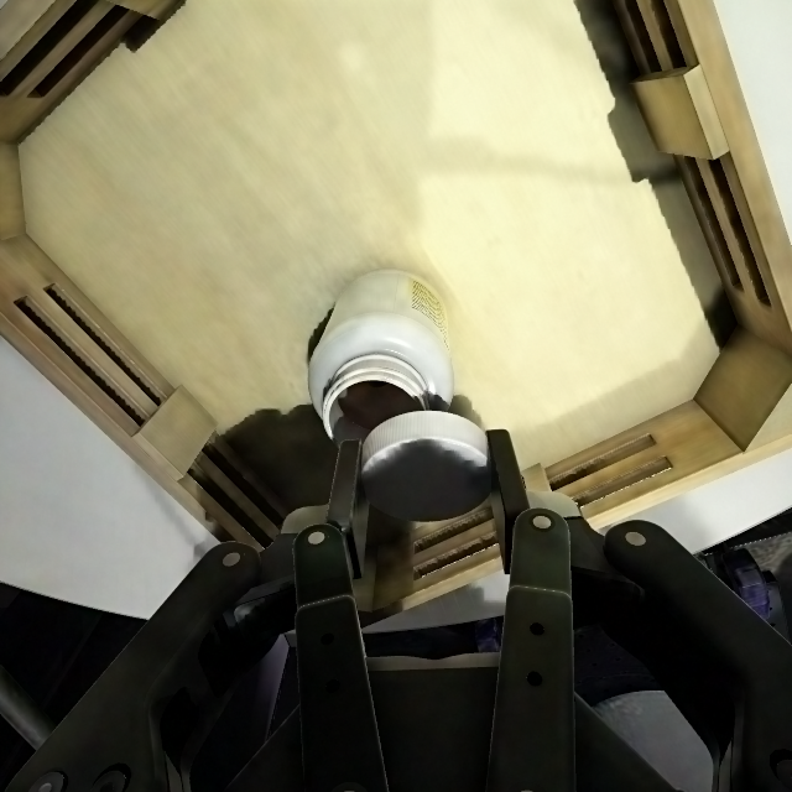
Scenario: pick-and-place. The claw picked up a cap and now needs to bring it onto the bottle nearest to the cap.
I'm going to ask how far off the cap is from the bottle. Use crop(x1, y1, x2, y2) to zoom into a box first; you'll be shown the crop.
crop(210, 270, 570, 630)
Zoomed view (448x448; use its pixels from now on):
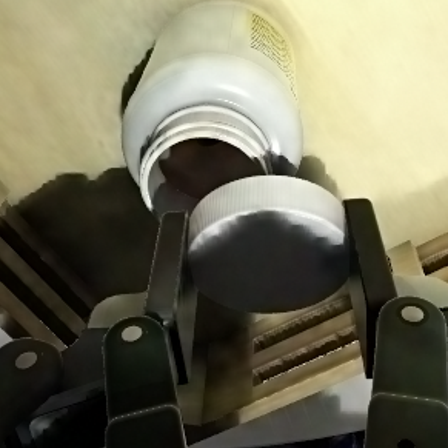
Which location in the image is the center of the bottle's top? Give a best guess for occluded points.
[204, 189]
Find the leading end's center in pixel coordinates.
[268, 232]
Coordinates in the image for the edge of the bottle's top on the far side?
[202, 241]
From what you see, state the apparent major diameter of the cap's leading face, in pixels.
161 px
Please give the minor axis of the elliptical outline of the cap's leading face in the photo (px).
105 px
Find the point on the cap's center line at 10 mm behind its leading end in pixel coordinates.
[269, 263]
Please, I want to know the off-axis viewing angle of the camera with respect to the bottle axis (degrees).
32°
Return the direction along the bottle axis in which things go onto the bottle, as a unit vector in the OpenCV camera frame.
[0.04, -0.47, 0.88]
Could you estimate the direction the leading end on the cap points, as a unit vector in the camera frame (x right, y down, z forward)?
[0.00, -0.68, 0.73]
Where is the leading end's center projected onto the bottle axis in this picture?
[199, 223]
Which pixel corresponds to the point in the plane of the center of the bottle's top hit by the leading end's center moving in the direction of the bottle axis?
[267, 197]
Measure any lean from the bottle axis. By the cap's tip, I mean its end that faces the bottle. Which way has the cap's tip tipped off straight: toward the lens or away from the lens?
Toward the lens, by 14°.
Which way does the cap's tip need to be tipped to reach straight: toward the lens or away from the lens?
Away from the lens, by 14°.
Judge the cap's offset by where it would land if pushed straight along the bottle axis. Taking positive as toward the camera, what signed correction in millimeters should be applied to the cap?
+1.2 mm
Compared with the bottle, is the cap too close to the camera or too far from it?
Too far
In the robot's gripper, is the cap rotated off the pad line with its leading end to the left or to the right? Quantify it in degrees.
0°
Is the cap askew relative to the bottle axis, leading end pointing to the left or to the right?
left
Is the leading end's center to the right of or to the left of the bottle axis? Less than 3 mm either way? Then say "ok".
right
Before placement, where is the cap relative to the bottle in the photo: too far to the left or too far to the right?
It's too far to the right.
